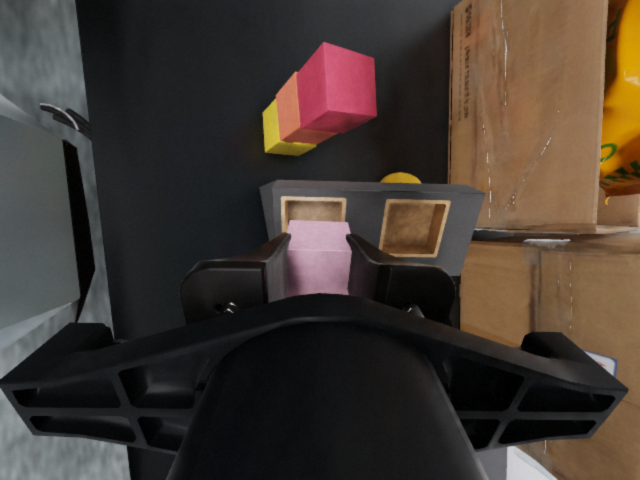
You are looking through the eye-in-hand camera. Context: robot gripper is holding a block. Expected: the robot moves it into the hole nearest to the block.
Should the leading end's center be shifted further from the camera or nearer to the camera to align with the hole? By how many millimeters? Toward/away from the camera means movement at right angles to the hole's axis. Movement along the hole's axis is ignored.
nearer, 3 mm

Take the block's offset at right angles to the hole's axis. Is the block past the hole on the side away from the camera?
Yes

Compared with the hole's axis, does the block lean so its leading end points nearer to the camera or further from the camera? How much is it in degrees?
nearer, 4°

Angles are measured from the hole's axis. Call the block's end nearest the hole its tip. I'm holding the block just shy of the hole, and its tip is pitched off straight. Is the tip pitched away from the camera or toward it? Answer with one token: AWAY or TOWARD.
TOWARD
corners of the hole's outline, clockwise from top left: [284, 200], [342, 201], [339, 252], [286, 251]
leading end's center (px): [317, 245]
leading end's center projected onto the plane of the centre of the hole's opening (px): [317, 231]
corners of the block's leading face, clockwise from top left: [288, 219], [348, 221], [343, 269], [289, 267]
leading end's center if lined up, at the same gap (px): [312, 241]
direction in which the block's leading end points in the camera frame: [-0.01, -0.50, 0.87]
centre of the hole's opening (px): [312, 227]
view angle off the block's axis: 31°

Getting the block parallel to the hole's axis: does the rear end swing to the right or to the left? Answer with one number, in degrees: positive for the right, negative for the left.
0
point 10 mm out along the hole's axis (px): [312, 233]
